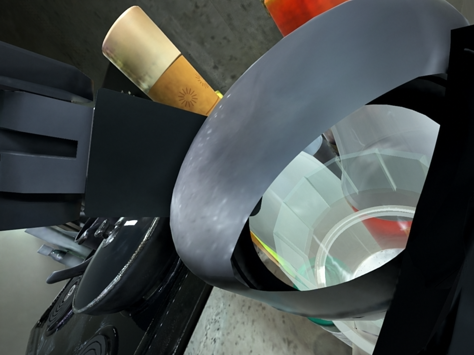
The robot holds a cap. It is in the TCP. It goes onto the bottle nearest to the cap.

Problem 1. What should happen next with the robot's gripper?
Swing the cap's back end 6 degrees to the right and 5 degrees away from the viewer, pivoting on its bottom. Then guide it straight on.
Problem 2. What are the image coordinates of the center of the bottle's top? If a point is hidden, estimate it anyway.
(347, 214)
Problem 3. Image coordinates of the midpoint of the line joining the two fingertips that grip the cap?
(335, 187)
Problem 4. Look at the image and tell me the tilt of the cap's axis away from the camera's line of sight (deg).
41 degrees
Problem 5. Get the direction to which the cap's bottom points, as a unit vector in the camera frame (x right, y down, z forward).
[0.71, 0.48, 0.51]
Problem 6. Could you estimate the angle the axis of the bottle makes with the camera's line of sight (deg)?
37 degrees
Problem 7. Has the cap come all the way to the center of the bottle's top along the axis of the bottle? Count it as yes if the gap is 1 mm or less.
No
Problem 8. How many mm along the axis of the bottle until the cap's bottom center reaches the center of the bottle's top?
10 mm
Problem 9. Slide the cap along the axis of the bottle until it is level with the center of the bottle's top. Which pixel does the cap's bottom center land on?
(344, 215)
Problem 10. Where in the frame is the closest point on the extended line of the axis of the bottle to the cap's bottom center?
(323, 184)
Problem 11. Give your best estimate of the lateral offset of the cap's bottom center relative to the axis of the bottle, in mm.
0 mm
